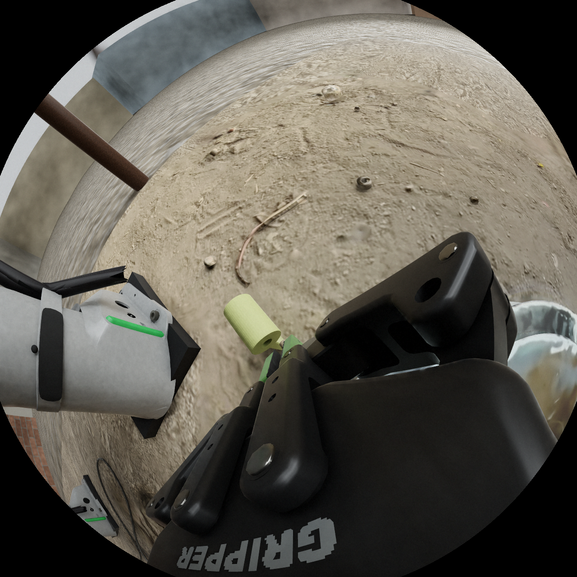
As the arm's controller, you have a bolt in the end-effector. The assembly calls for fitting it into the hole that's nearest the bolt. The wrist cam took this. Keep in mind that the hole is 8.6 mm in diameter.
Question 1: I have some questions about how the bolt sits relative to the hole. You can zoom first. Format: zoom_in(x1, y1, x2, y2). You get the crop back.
zoom_in(220, 280, 320, 380)
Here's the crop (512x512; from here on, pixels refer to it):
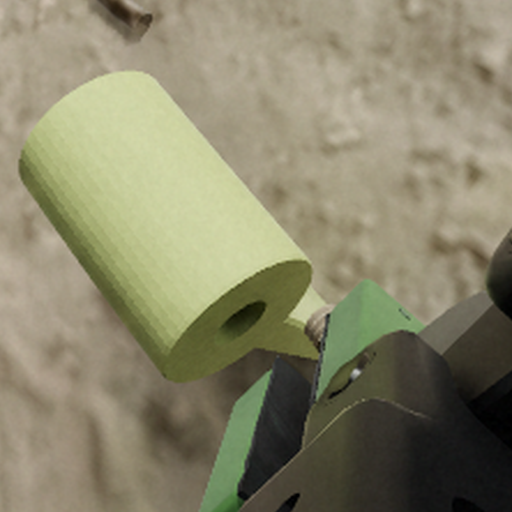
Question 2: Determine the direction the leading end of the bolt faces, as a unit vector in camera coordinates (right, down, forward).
[-0.54, -0.58, 0.61]
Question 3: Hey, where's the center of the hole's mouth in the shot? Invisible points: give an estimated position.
(240, 323)
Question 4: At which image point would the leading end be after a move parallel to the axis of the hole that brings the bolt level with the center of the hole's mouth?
(286, 275)
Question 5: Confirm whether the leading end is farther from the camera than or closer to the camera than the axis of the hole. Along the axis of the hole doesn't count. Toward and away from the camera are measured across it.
Closer
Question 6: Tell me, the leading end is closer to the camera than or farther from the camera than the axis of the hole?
Closer
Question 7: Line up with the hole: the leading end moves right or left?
Left
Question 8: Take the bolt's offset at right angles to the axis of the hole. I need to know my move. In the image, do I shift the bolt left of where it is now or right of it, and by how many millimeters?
Left of it, 9 mm
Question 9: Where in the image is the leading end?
(322, 317)
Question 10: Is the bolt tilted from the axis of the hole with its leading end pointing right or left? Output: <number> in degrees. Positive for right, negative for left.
+4
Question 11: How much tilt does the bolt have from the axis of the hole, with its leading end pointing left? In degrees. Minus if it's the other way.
-4
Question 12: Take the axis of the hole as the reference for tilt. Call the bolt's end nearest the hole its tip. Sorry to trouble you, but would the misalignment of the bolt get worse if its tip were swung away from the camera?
Yes
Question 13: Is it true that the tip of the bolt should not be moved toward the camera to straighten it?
No
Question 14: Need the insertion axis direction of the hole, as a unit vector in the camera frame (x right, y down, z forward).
[-0.63, -0.64, 0.44]
